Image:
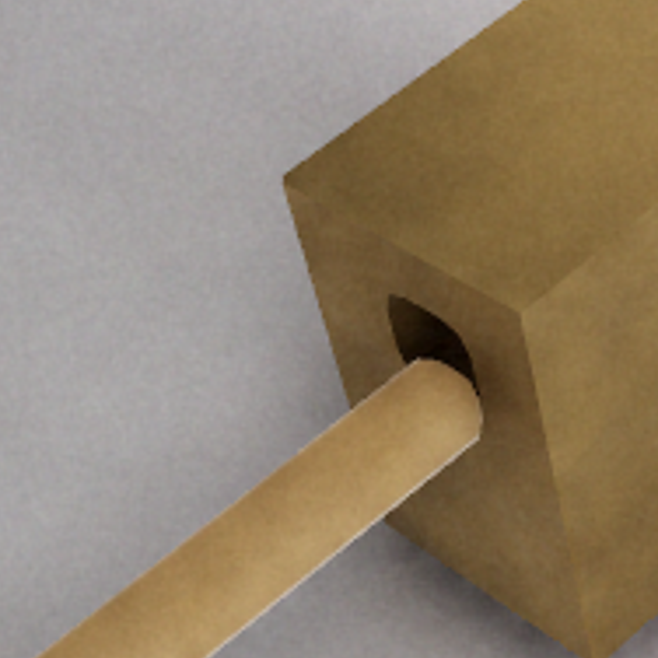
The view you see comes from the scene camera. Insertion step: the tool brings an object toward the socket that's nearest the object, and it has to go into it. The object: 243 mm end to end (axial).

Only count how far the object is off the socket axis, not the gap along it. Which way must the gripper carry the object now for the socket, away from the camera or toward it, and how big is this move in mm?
Away from the camera, 3.5 mm.
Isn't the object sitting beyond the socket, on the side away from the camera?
No
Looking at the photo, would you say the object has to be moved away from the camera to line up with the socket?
Yes
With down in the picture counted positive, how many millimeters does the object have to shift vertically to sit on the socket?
-3.7 mm
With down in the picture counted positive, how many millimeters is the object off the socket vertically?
3.7 mm
